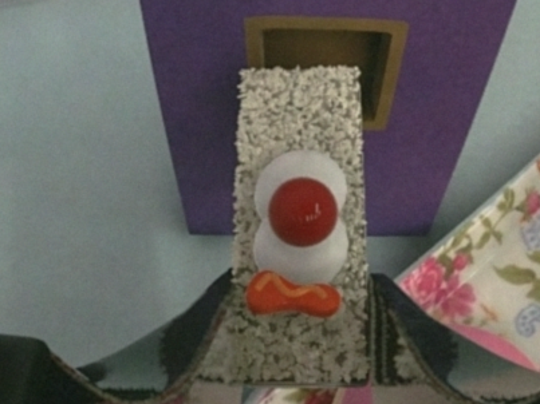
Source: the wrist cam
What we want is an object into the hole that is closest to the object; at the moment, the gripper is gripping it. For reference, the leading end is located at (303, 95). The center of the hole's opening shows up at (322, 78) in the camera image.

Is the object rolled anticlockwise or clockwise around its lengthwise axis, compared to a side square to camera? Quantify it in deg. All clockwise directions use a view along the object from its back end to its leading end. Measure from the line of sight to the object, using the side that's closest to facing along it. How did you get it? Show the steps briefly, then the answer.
Across its leading end, its midline runs from (248, 97) to (359, 93)
Square to the camera, that would run from (248, 95) to (359, 95)
So it's rolled about 5° anticlockwise
Answer: Anticlockwise, 5°

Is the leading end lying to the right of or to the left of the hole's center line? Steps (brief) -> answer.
Leading end at (303, 95), hole at (322, 78)
Gap along the axis ≈ 6.0 mm
Pushed straight in, it lands at (303, 78)
Its miss has a component of 18.8 px to the left
Scale that way ≈ 3.8 px/mm
Offset = 18.8 / 3.8 = 4.9 mm
Answer: Left

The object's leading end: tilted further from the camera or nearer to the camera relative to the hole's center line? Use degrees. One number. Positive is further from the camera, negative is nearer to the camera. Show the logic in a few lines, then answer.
Leading end at (303, 95)
50 mm back along its center line: (304, 289)
If it were straight, that would be at (307, 273)
The difference has a component of 20.0 px further from the camera
At about 1.91 px/mm, that's 20.0 / 1.91 = 10.5 mm
Its back end leans asin(10.5 / 50) = 12° that way, so its leading end points nearer to the camera
Answer: -12

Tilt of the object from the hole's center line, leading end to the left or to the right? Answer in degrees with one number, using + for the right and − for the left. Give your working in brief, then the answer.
Leading end at (303, 95)
50 mm back along its center line: (304, 289)
If it were straight, that would be at (307, 273)
The difference has a component of 4.4 px to the left
At about 4.6 px/mm, that's 4.4 / 4.6 = 1.0 mm
Its back end leans asin(1.0 / 50) = 1° that way, so its leading end points to the right
Answer: 1

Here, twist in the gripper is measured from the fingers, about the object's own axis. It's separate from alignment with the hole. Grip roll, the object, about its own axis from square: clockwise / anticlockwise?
Anticlockwise

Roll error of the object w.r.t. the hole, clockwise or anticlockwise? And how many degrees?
Anticlockwise, 7°
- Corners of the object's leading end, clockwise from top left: (238, 66), (359, 60), (359, 121), (257, 125)
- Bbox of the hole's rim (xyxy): [259, 27, 393, 121]
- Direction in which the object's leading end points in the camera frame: [-0.01, -0.89, 0.45]
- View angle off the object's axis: 60°
